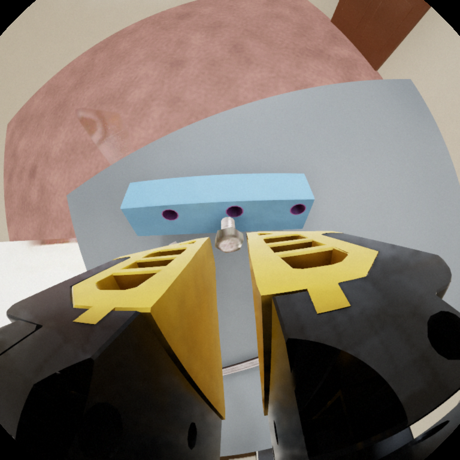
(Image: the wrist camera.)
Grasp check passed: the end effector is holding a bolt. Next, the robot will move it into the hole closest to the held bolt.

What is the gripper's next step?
Tilt the bolt's tail end 10° away from the viewer, pivoting on its leading end. Shift the bolt 3 mm to the right and 4 mm toward the viewer. Then guide it straight in.
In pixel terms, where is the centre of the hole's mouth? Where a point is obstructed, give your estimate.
(234, 211)
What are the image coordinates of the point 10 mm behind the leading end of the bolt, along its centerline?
(228, 239)
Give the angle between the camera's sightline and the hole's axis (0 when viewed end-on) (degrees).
50
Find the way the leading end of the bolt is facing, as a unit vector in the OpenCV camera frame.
[-0.05, -0.69, 0.72]
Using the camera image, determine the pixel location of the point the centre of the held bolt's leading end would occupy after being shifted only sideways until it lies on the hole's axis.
(234, 216)
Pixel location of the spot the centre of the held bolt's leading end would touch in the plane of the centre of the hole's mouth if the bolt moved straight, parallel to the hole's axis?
(227, 217)
